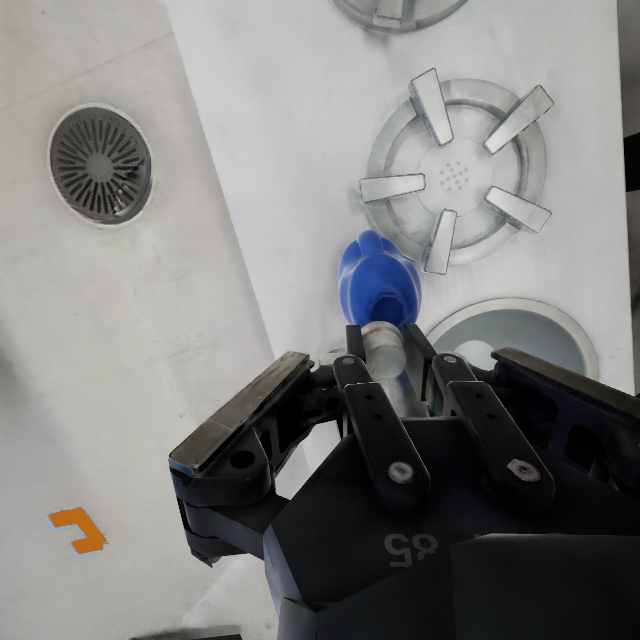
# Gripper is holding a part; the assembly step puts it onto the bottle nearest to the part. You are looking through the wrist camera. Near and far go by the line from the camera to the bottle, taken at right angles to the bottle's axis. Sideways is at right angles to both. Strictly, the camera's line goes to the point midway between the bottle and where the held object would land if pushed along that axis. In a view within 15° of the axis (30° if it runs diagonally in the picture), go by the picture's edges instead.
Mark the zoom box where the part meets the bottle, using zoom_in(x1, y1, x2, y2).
zoom_in(290, 270, 440, 420)
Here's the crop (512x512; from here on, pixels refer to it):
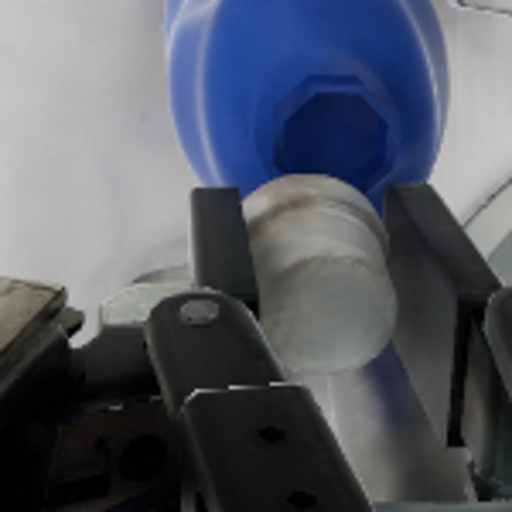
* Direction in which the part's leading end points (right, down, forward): [0.02, -0.34, 0.94]
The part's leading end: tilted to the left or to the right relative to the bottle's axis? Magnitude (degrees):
Left, 1 degree
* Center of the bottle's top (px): [335, 143]
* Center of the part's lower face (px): [302, 247]
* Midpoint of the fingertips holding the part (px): [307, 244]
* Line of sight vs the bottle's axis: 15 degrees
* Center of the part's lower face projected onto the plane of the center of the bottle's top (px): [300, 240]
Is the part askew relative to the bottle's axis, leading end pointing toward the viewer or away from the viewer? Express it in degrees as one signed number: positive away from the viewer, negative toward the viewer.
-6
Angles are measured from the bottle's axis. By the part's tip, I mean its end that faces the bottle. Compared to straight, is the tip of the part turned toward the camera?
Yes
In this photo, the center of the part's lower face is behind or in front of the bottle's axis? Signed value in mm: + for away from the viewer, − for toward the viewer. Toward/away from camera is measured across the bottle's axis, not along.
12.7
